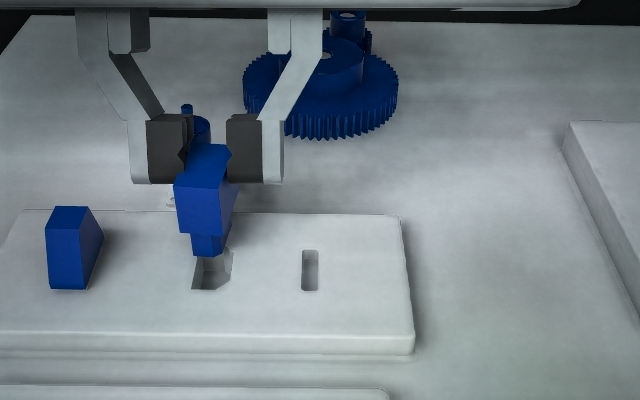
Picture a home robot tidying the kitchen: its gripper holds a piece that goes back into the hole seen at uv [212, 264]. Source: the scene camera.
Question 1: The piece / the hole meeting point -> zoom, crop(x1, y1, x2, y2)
crop(110, 140, 320, 350)
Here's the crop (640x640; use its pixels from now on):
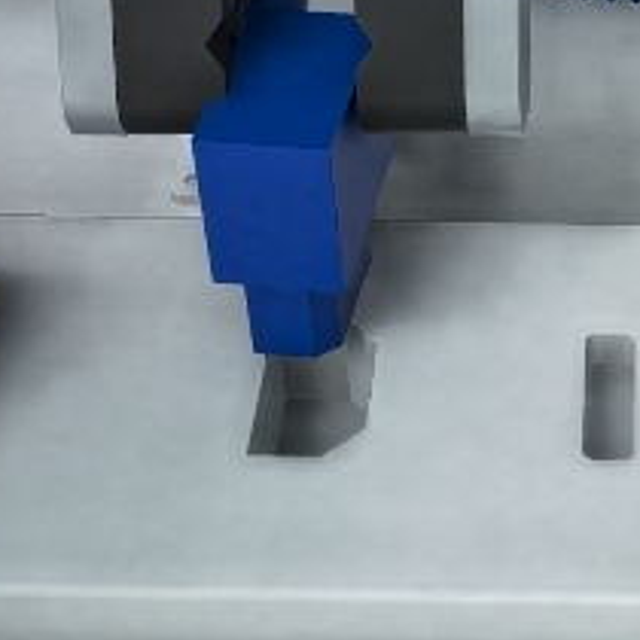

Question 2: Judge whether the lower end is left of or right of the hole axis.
Right

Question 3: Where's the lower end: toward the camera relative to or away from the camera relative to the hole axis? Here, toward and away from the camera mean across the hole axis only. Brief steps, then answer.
Lower end at (316, 299), hole at (312, 380)
Gap along the axis ≈ 0.4 mm
Pushed straight in, it lands at (316, 302)
Its miss has a component of 77.4 px away from the camera
Scale that way ≈ 7.1 px/mm
Offset = 77.4 / 7.1 = 10.9 mm
Final answer: Away
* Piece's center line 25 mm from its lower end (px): (291, 86)
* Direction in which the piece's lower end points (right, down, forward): [0.00, 0.79, 0.61]
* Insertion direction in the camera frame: [-0.02, 0.79, 0.62]
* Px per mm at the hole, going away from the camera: 7.4
